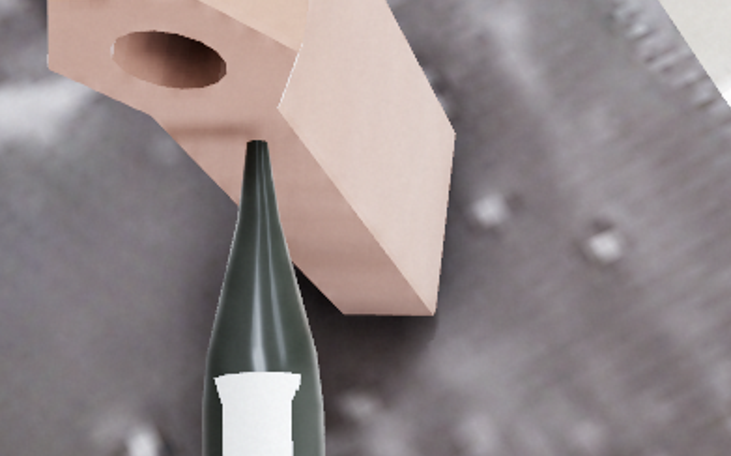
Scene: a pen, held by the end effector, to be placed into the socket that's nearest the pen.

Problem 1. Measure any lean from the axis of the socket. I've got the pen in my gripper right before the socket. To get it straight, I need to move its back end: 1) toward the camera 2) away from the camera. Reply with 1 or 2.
1
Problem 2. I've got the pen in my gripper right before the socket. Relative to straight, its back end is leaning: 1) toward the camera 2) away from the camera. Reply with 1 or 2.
2
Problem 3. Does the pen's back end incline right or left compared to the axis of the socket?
right
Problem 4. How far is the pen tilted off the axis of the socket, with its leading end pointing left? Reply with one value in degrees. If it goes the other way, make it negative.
10
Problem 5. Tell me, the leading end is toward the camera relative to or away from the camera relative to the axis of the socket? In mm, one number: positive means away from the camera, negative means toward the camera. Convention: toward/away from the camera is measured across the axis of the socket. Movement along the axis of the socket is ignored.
7.9
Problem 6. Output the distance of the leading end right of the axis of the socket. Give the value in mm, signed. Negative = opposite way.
7.2
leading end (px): [257, 143]
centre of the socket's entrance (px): [168, 61]
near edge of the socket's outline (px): [171, 32]
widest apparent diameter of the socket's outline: 119 px
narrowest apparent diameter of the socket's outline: 54 px
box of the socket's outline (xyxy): [110, 31, 226, 88]
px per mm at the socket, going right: 14.6
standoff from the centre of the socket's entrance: 1.4 mm
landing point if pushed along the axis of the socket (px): [259, 126]
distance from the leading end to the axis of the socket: 10.6 mm
